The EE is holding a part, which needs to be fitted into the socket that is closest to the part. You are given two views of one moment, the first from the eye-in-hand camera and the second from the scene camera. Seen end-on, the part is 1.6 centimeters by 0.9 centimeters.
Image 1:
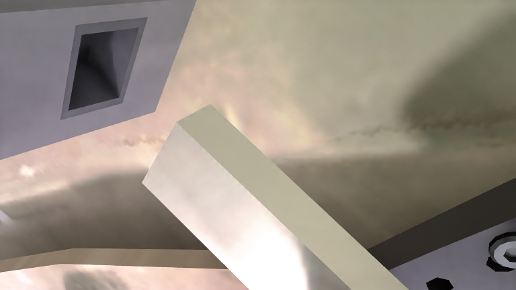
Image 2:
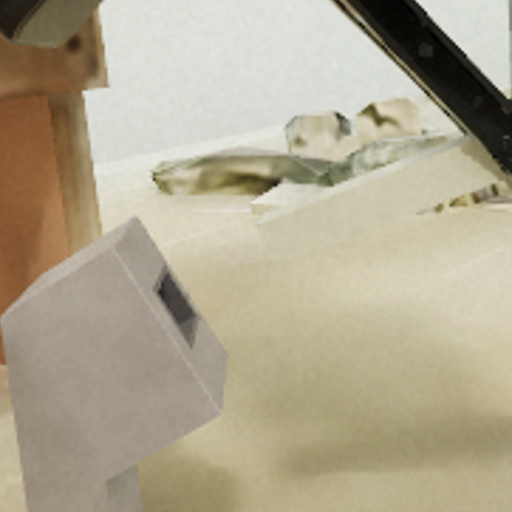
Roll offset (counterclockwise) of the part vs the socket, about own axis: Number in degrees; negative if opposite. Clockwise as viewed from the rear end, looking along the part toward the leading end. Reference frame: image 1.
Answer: -4
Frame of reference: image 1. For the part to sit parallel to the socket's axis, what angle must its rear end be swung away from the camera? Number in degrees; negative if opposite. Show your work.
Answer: If it were straight, the part would be seen about 67° from end-on
It's seen about 75° from end-on
Its rear end leans 75 - 67 = 8° away from the camera, so its leading end points towards the camera
Answer: -8
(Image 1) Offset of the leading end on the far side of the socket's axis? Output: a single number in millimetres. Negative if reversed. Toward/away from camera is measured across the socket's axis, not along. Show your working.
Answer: Image 1: leading end at (175, 144), socket at (102, 70)
Image 2: leading end at (267, 239), socket at (177, 304)
Let g be the gap along the axis, d the offset away from image 1's camera, and s the offset to the right in image 1
s ≈ 1.4 mm
In image 1 it looks 16.4 mm out along the axis: 0.8 g + 0.6 d - 0.01 s = 16.4
In image 2 it looks 23.4 mm out along the axis: 0.97 g - 0.15 d + 0.17 s = 23.4
Solving: g = 23.3 mm, d = -3.7 mm
Answer: -3.7
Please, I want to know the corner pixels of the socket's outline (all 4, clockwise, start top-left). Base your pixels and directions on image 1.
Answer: (81, 34), (139, 27), (119, 97), (68, 110)
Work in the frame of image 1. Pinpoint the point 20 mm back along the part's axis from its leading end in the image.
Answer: (260, 226)
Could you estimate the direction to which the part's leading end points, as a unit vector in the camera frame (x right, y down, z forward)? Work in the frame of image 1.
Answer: [-0.73, -0.68, 0.11]
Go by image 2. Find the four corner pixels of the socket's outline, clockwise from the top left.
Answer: (166, 270), (195, 314), (189, 341), (157, 292)
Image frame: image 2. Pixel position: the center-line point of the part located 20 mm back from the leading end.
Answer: (357, 204)
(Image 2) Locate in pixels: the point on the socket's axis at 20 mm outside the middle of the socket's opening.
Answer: (257, 255)
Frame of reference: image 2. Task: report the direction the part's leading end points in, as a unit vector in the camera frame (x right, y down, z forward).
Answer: [-0.89, 0.39, 0.25]
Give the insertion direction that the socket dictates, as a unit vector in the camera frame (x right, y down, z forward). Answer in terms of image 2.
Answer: [-0.82, 0.54, 0.19]
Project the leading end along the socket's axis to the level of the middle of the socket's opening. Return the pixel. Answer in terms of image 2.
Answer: (175, 295)
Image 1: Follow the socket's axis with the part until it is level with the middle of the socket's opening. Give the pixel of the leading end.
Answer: (100, 56)
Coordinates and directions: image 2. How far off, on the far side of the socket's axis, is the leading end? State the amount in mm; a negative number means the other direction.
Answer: 3.4
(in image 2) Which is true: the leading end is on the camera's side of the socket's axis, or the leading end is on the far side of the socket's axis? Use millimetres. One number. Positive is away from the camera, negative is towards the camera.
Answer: 3.4
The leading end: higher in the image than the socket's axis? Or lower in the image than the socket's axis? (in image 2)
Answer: higher
